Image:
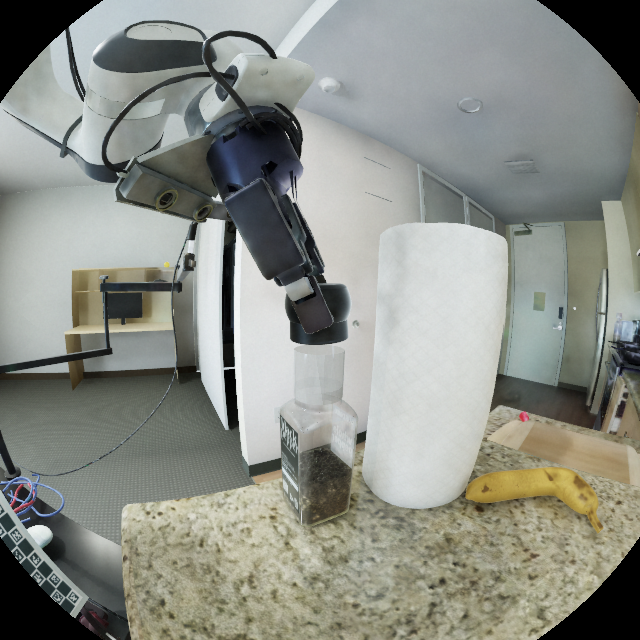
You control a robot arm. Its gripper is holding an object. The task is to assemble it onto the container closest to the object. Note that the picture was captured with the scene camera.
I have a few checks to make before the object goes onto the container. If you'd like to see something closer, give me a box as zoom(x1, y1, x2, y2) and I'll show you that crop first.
zoom(260, 300, 360, 400)
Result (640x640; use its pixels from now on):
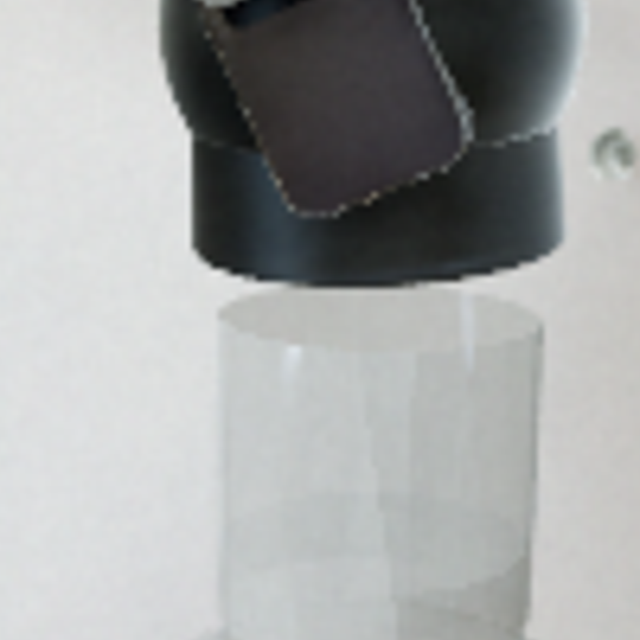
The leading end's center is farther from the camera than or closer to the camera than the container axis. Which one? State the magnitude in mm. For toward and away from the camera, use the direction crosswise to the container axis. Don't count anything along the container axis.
Hard to tell from this view: somewhere between 12.0 mm closer and 5.0 mm farther. I'd look again from closer, or from another side.
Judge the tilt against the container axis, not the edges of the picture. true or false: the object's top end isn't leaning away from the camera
true
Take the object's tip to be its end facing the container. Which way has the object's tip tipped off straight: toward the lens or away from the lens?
Away from the lens, by 4°.
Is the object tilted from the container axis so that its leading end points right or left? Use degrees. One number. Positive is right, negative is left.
3
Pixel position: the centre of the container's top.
[380, 314]
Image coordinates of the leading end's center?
[379, 239]
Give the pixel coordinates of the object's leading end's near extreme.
[379, 289]
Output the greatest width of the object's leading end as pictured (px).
374 px
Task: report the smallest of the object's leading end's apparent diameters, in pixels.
89 px
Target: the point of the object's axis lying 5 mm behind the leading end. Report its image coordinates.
[378, 201]
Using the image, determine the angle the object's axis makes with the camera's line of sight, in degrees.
76°
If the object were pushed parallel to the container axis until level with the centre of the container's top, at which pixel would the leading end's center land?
[377, 315]
